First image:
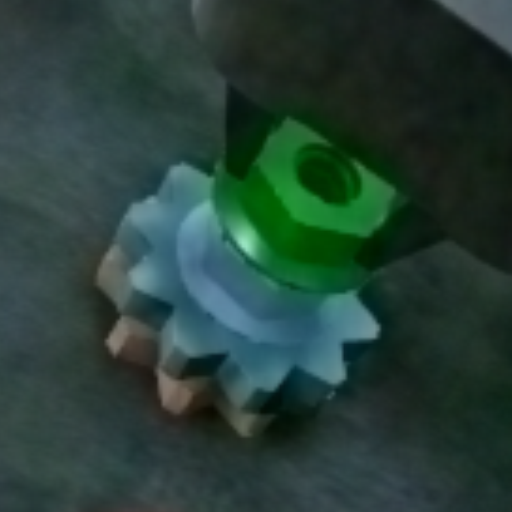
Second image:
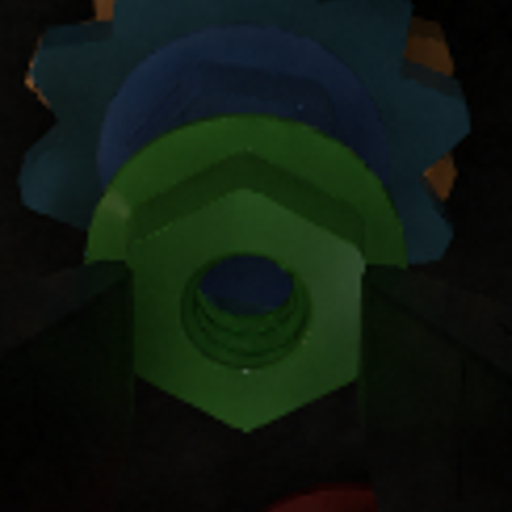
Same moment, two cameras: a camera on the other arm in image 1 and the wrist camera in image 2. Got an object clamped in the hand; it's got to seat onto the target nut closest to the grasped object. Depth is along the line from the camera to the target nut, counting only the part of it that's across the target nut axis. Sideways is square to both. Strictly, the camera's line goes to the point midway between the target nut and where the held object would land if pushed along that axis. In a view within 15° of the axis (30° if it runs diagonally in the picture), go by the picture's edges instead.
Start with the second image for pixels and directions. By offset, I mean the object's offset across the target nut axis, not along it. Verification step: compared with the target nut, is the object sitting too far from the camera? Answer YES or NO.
YES
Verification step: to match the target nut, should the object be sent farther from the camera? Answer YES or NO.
NO
